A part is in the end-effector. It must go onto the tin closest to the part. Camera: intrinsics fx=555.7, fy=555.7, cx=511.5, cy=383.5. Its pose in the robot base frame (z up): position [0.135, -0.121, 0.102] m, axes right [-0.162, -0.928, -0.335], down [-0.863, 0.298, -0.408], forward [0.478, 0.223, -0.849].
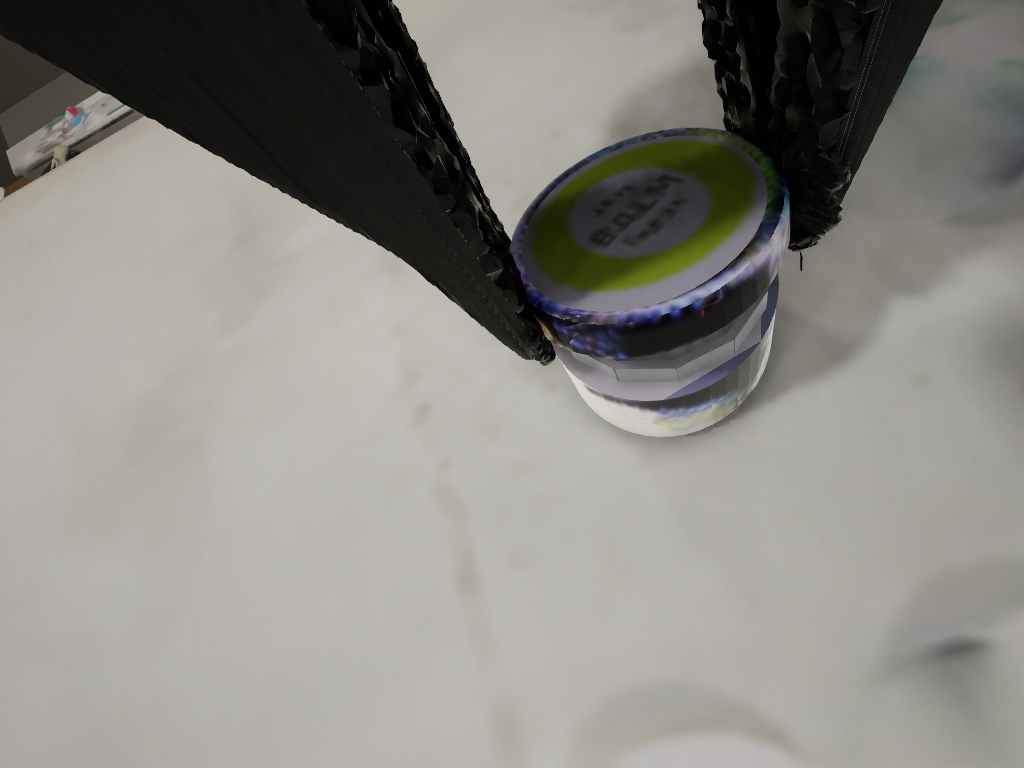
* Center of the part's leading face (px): [644, 249]
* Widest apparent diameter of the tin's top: 225 px
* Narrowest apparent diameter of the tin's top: 177 px
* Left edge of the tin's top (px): [545, 299]
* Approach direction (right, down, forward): [0.34, 0.41, 0.85]
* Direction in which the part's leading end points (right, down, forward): [0.37, 0.56, 0.74]
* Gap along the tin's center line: 5.9 mm
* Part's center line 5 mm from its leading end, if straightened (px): [639, 227]
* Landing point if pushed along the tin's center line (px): [649, 271]
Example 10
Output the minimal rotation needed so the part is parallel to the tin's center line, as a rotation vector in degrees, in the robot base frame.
[0, -11, 0]
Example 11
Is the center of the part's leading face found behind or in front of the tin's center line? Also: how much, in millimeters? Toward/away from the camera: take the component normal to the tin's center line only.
Behind, 0.3 mm
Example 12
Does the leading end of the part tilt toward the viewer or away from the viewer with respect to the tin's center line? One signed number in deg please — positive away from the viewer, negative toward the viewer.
-11
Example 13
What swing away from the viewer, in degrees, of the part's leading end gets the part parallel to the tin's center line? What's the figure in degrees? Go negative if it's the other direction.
+11
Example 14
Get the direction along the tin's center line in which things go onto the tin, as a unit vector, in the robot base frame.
[0.00, 0.00, -1.00]
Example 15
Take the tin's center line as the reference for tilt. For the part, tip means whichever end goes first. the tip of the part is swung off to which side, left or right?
right
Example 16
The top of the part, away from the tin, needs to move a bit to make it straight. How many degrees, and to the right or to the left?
2° to the right
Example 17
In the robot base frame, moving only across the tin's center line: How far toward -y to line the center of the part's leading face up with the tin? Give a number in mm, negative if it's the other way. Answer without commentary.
+0.2
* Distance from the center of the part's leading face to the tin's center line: 0.3 mm
